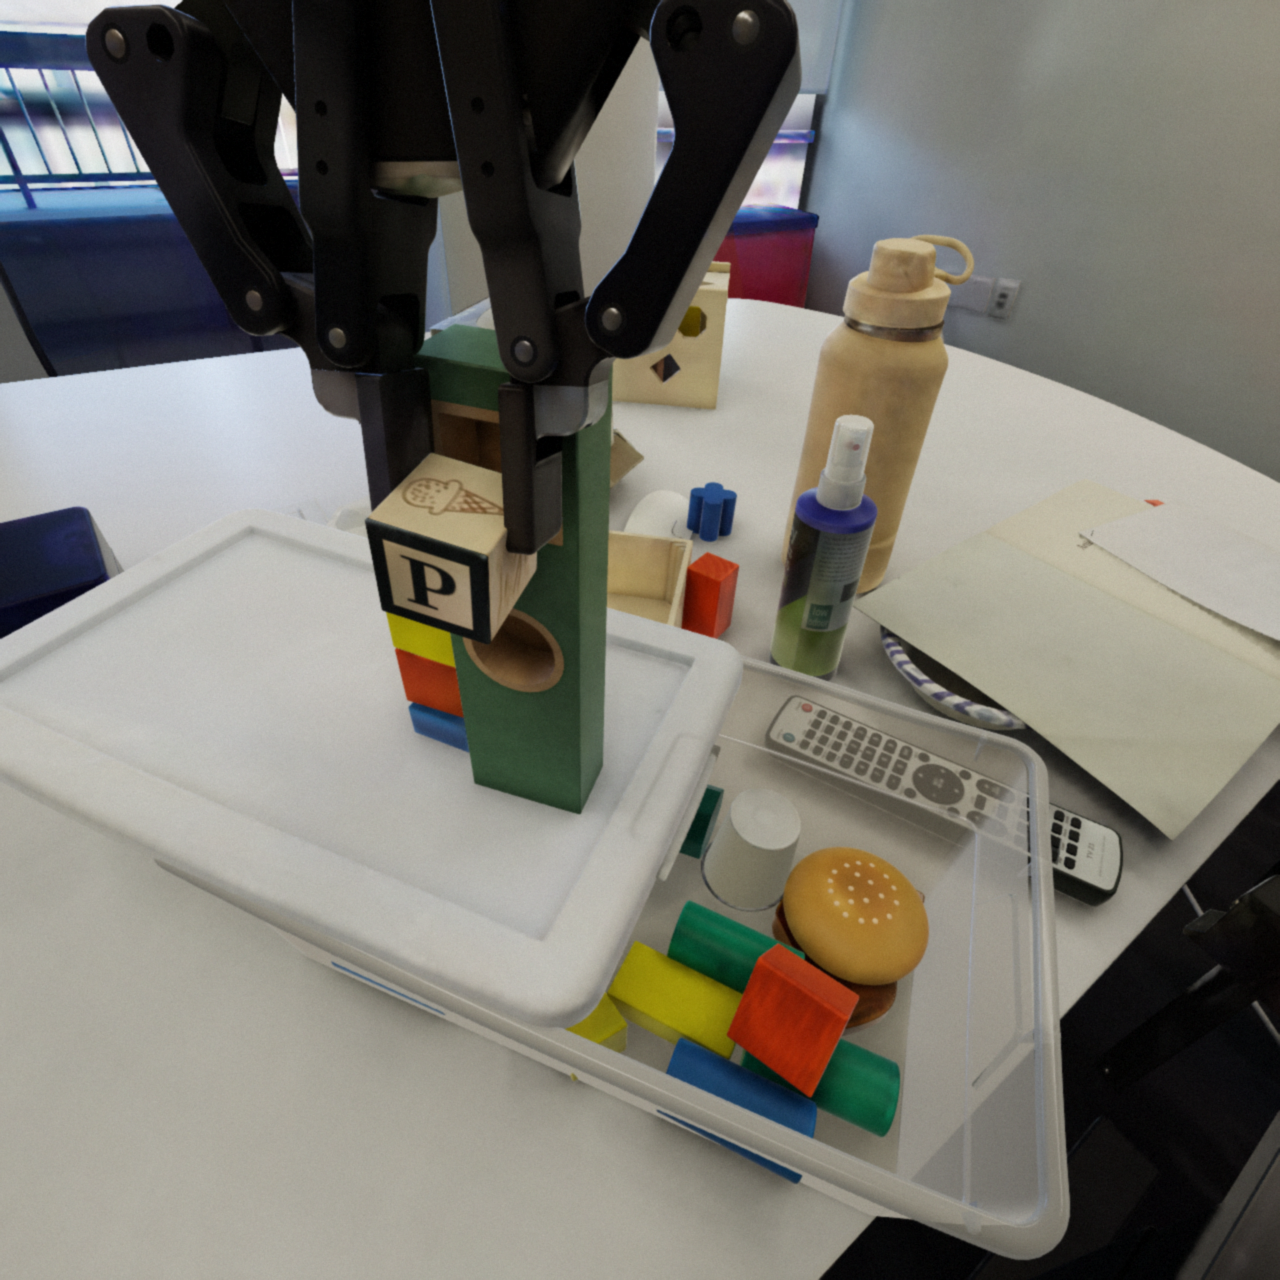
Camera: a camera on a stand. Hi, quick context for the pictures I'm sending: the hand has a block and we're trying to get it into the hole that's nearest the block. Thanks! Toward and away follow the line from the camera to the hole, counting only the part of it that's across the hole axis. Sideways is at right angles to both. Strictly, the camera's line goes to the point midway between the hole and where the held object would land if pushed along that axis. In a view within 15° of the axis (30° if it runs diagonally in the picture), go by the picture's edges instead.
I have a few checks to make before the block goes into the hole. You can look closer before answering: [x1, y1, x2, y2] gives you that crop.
[300, 370, 620, 690]
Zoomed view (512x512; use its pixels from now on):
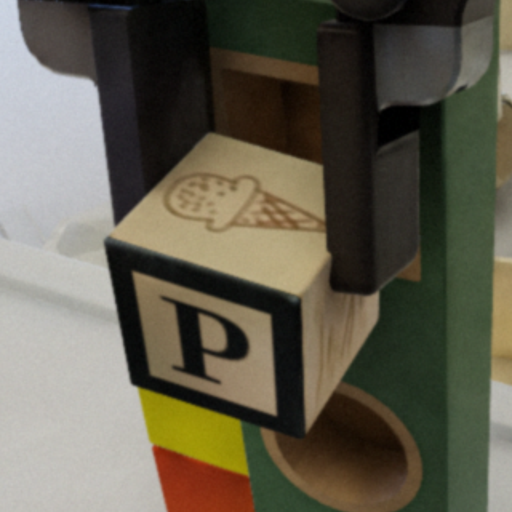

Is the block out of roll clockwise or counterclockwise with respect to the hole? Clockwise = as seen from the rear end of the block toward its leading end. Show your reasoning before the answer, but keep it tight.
Across its leading end, its midline runs from (216, 203) to (382, 254)
Matched to the hole, that would run from (217, 212) to (381, 246)
So it's rolled about 7° clockwise
Answer: clockwise

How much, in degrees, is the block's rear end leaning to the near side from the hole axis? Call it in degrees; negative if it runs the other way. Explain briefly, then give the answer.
If it were straight, the block would be seen about 41° from end-on
It's seen about 44° from end-on
Its rear end leans 44 - 41 = 3° to the far side, so its leading end points to the near side
Answer: -3

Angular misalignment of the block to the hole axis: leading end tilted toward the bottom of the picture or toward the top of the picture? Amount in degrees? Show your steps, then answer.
Leading end at (298, 229)
30 mm back along its center line: (208, 341)
If it were straight, that would be at (203, 327)
The difference has a component of 14.0 px toward the bottom of the picture
At about 7.14 px/mm, that's 14.0 / 7.14 = 2.0 mm
Its rear end leans asin(2.0 / 30) = 4° that way, so its leading end points toward the top of the picture
Answer: 4° up

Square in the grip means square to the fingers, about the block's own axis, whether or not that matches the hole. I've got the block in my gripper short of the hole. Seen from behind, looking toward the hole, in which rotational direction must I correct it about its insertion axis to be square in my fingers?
Counter-clockwise

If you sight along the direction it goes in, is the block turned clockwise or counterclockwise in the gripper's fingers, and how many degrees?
Clockwise, 10 degrees

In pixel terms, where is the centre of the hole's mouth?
(314, 168)

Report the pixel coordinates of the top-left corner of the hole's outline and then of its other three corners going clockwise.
(220, 67), (397, 100), (403, 263), (243, 228)

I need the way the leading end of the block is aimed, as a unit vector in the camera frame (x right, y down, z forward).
[0.29, -0.67, 0.68]

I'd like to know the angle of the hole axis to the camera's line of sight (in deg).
39

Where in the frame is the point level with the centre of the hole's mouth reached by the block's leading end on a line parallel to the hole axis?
(333, 192)

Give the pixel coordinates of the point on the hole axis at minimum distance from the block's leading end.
(278, 204)
